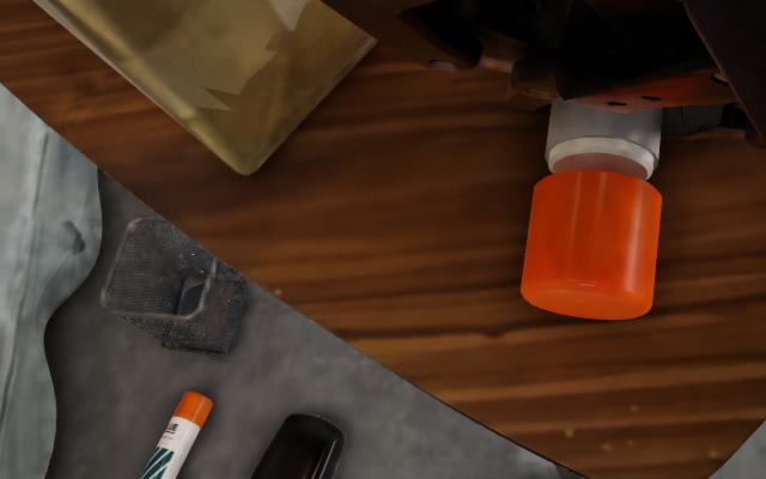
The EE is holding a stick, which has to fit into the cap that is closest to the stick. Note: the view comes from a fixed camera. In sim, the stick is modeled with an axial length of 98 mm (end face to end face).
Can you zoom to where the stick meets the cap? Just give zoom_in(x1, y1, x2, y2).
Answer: zoom_in(420, 60, 670, 310)
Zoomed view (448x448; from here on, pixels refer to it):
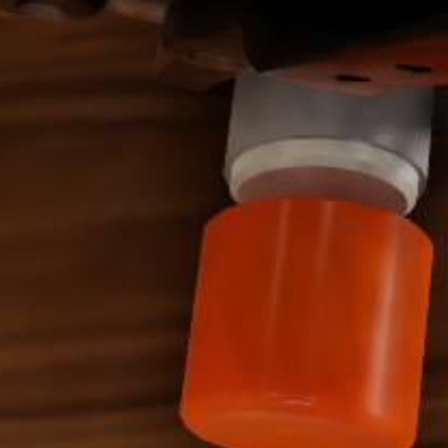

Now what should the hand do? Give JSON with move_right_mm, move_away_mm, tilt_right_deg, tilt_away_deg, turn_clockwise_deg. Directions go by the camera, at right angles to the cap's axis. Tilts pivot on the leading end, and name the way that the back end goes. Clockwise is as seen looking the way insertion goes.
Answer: {"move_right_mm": -0.1, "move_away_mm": 0.0, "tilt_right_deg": 0, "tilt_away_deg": -1, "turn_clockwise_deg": 0}

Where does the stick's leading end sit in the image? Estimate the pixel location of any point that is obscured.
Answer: (320, 203)

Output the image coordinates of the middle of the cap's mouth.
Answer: (315, 241)

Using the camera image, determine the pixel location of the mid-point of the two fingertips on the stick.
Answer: (326, 41)

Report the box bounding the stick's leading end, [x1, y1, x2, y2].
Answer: [228, 163, 415, 238]

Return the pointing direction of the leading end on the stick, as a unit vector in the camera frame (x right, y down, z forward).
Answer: [-0.18, 0.94, -0.29]

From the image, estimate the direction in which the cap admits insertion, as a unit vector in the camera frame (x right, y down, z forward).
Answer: [-0.18, 0.94, -0.28]

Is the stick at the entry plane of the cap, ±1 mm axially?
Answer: No

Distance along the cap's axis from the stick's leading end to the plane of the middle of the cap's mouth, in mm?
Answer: 5.1 mm

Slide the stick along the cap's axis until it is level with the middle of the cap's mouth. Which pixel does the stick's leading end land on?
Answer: (316, 241)
